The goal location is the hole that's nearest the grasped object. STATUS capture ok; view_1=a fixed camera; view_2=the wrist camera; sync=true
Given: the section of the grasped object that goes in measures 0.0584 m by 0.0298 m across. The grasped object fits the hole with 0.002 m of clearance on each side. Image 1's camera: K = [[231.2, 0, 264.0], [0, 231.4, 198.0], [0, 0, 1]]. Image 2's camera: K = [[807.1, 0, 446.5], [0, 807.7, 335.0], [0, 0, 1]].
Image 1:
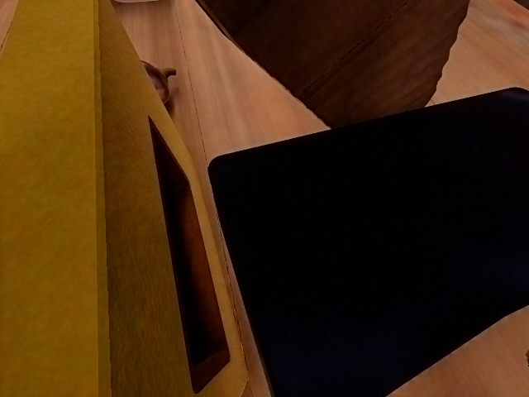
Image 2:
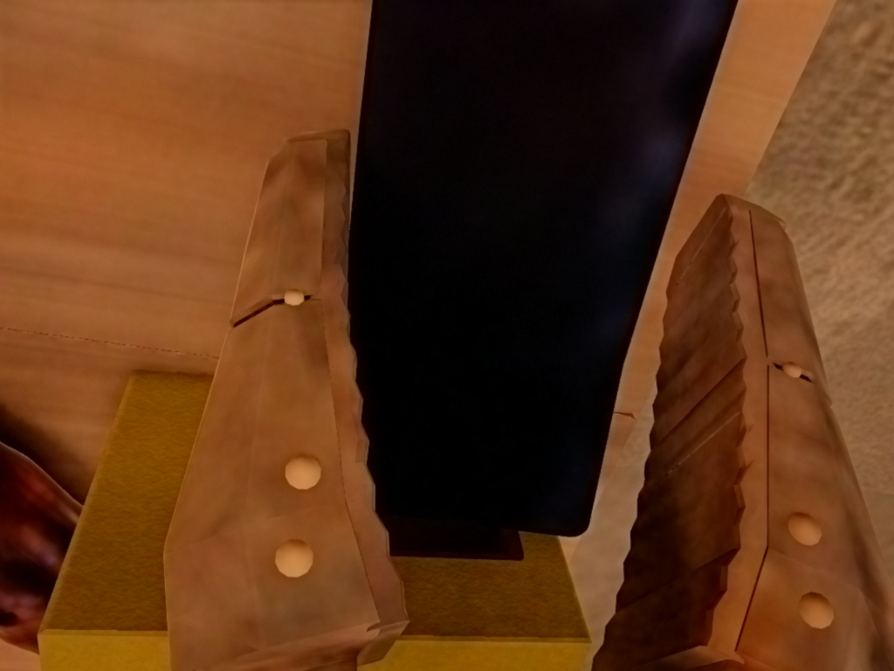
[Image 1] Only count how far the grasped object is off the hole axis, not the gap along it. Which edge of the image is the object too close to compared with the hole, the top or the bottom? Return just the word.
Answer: bottom

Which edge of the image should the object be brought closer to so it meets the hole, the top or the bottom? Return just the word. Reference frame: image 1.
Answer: top

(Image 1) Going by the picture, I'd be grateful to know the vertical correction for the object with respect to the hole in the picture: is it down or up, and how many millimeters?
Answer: Up, 14 mm

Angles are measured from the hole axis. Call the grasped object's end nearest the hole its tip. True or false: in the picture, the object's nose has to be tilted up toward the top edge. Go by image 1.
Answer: False

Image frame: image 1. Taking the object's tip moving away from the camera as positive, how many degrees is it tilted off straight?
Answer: -7°

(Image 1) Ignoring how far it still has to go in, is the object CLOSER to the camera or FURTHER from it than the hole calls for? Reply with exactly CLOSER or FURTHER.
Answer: CLOSER

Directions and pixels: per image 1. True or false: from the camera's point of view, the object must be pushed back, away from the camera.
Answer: True
